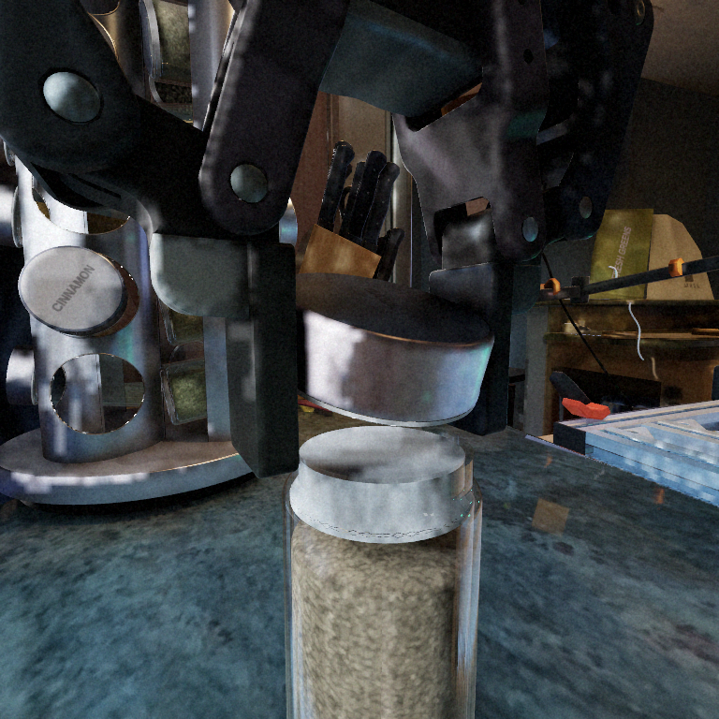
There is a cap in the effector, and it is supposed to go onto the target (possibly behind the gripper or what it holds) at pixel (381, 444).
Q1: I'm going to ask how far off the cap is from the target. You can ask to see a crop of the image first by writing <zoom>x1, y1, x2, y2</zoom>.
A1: <zoom>150, 240, 550, 640</zoom>
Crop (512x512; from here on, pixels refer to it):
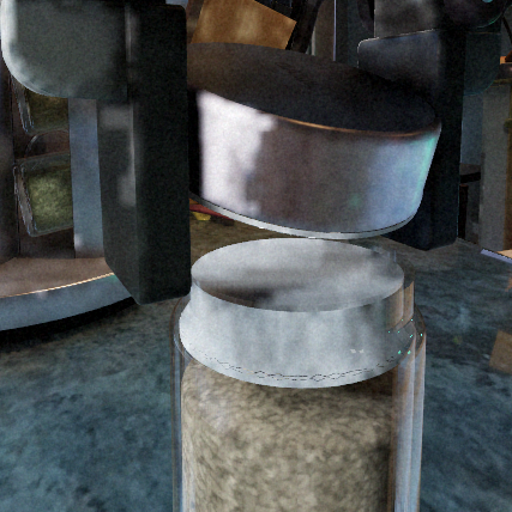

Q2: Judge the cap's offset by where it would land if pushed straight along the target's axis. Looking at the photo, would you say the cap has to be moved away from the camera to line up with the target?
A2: Yes

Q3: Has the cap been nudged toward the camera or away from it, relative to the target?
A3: Toward it

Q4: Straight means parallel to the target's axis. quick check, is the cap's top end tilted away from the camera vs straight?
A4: no

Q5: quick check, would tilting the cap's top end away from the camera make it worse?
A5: no

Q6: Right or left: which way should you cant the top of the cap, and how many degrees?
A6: Left, 13 degrees

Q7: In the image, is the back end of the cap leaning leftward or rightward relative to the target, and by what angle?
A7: Rightward, 13°

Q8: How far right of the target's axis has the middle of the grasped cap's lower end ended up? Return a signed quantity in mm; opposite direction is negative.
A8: -1.9

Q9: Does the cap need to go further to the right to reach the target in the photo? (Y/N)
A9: Y

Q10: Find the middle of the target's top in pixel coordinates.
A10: x=296, y=261

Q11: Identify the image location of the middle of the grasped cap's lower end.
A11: x=284, y=163

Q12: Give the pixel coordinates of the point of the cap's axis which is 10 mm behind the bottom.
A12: x=297, y=107

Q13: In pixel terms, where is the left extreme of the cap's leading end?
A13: x=151, y=137

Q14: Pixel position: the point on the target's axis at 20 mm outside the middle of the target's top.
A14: x=295, y=147

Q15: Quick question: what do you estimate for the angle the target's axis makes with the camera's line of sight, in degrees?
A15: 71

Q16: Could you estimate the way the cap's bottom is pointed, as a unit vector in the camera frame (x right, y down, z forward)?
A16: [-0.20, 0.90, 0.38]

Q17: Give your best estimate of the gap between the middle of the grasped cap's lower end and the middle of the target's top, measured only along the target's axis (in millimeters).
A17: 17.5

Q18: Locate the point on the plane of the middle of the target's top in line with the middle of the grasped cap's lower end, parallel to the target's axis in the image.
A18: x=285, y=265
